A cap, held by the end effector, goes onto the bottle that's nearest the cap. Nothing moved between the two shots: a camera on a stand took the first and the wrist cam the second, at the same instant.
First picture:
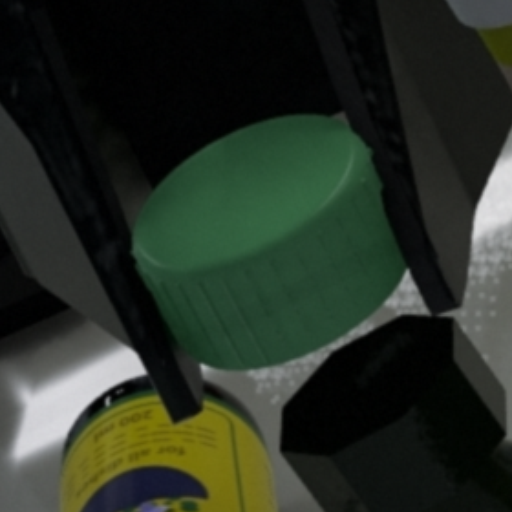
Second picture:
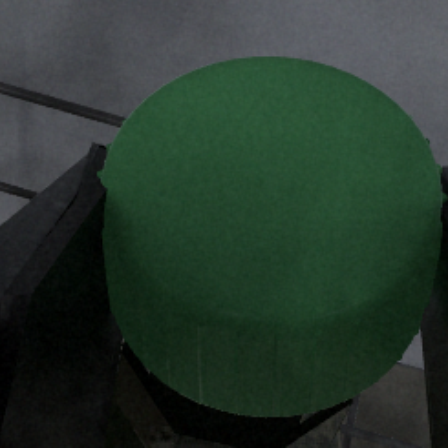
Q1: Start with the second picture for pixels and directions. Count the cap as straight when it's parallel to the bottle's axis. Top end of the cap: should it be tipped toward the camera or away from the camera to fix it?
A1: toward

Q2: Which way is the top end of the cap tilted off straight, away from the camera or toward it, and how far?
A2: Away from the camera, 3 degrees

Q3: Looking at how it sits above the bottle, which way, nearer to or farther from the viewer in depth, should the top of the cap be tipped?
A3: Toward the viewer

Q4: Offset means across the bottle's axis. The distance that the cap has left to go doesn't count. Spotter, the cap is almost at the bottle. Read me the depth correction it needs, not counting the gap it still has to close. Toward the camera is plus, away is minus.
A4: -0.8 mm

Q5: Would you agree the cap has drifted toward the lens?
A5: Yes

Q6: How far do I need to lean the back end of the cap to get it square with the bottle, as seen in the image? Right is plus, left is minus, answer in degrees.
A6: 8°
